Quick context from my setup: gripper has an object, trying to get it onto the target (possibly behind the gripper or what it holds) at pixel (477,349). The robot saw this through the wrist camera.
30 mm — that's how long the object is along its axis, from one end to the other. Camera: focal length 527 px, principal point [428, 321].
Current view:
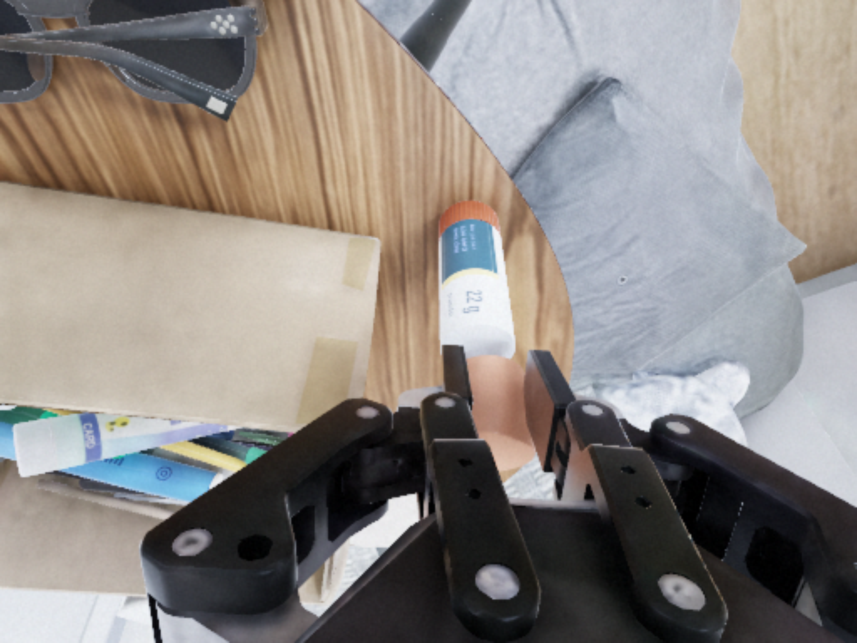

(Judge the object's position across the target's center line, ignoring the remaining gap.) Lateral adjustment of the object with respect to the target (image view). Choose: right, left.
Left

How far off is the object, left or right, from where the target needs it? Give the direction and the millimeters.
2 mm right

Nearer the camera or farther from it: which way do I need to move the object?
Nearer the camera.
